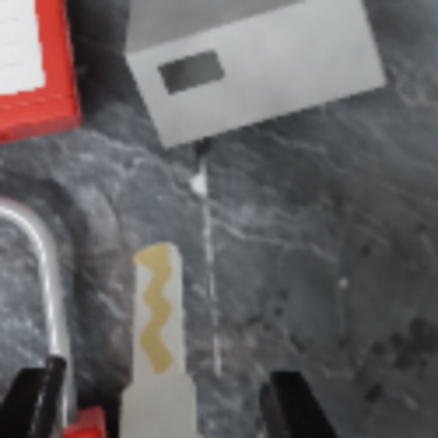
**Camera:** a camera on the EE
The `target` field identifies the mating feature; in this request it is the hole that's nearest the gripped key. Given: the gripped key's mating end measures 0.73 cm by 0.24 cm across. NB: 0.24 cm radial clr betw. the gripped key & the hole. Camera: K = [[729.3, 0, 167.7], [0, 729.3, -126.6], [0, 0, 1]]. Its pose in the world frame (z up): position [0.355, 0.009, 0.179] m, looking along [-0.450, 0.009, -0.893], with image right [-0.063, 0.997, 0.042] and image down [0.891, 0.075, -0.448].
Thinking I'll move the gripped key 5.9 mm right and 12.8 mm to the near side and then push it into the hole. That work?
Not yet. Twist the gripped key 2° counterclockwise, as seen from its rear end. Then make that move, and guide it straight in.

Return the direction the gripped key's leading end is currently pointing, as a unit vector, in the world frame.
[-0.71, -0.03, -0.71]

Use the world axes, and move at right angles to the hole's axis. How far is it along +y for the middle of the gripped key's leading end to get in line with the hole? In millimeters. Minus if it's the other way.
5.0
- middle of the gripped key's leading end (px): x=157, y=249
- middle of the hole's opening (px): x=191, y=71
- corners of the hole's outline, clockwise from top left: x=156, y=65, x=214, y=48, x=226, y=78, x=168, y=95
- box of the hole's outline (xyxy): [156, 48, 226, 95]
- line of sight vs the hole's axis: 33°
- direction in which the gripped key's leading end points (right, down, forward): [-0.01, -0.32, 0.95]
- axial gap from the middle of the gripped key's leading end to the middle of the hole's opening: 30.9 mm
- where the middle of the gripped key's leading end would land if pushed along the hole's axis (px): x=161, y=126
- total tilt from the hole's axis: 2°
